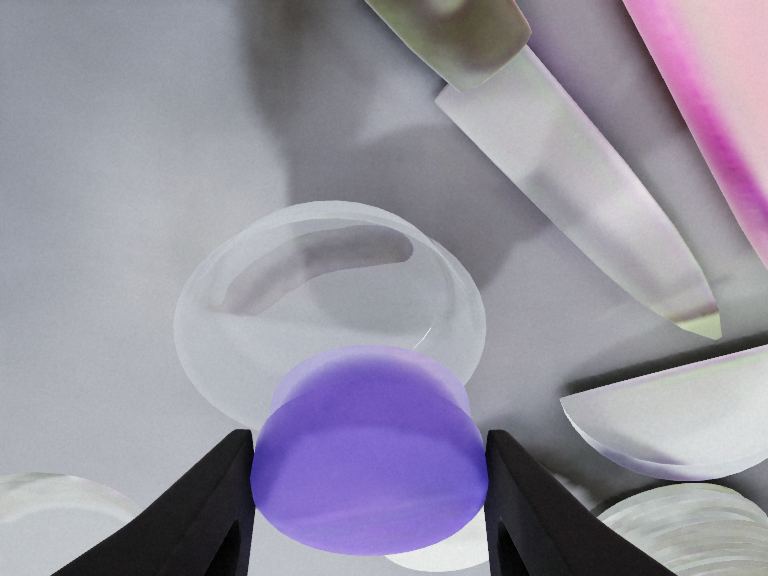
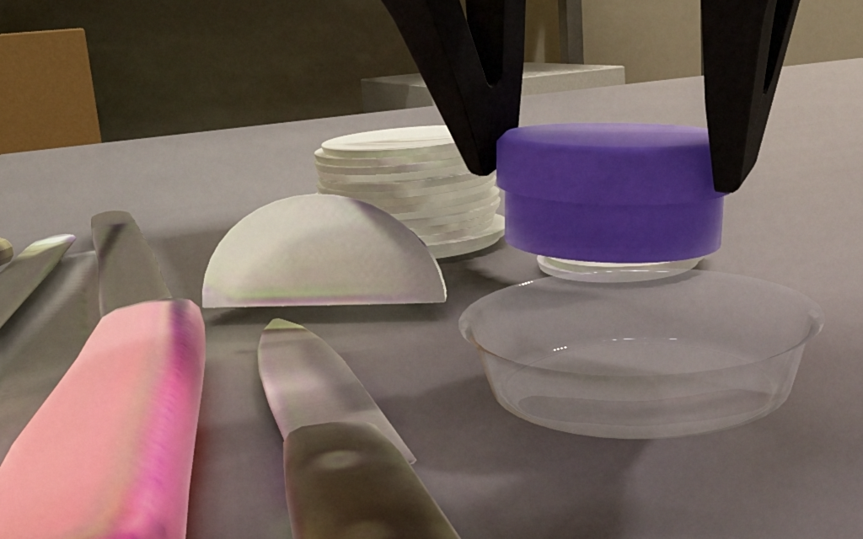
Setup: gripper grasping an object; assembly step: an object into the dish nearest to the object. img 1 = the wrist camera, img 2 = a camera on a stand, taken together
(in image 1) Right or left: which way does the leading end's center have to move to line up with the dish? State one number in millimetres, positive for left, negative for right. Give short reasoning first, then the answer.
Leading end at (370, 413), dish at (332, 342)
Gap along the axis ≈ 10.8 mm
Pushed straight in, it lands at (368, 372)
Its miss has a component of 34.7 px right
Scale that way ≈ 5.04 px/mm
Offset = 34.7 / 5.04 = 6.9 mm
Answer: +6.9

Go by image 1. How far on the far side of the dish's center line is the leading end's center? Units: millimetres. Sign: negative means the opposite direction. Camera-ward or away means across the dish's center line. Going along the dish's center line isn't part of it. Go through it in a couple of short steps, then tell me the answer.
Image 1: leading end at (370, 413), dish at (332, 342)
Image 2: leading end at (610, 239), dish at (635, 314)
Let g be the gap along the axis, d the offset away from image 1's camera, and s the offset to the right in image 1
s ≈ 6.9 mm
In image 1 it looks 13.4 mm out along the axis: 0.68 g + 0.74 d - 0.03 s = 13.4
In image 2 it looks 13.4 mm out along the axis: 0.96 g + 0.28 d + 0.09 s = 13.4
Solving: g = 10.9 mm, d = 8.4 mm
Answer: +8.4

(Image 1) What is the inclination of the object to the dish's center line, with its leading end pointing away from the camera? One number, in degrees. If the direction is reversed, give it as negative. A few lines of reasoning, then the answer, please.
Leading end at (370, 413)
10 mm back along its center line: (369, 457)
If it were straight, that would be at (373, 455)
The difference has a component of 1.5 px farther from the camera
At about 3.54 px/mm, that's 1.5 / 3.54 = 0.4 mm
Its back end leans asin(0.4 / 10) = 2° that way, so its leading end points closer to the camera
Answer: -2

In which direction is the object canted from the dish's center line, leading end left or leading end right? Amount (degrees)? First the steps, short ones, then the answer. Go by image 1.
Leading end at (370, 413)
10 mm back along its center line: (369, 457)
If it were straight, that would be at (373, 455)
The difference has a component of 3.2 px left
At about 5.6 px/mm, that's 3.2 / 5.6 = 0.6 mm
Its back end leans asin(0.6 / 10) = 3° that way, so its leading end points right
Answer: right, 3°
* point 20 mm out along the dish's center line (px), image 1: (332, 422)
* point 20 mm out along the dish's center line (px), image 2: (632, 198)
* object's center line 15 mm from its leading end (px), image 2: (613, 154)
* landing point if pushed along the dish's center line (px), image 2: (612, 298)

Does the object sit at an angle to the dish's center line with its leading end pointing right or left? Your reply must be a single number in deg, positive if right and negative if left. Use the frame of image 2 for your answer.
-4

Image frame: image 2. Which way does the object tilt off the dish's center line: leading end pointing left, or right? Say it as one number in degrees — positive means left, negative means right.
+4
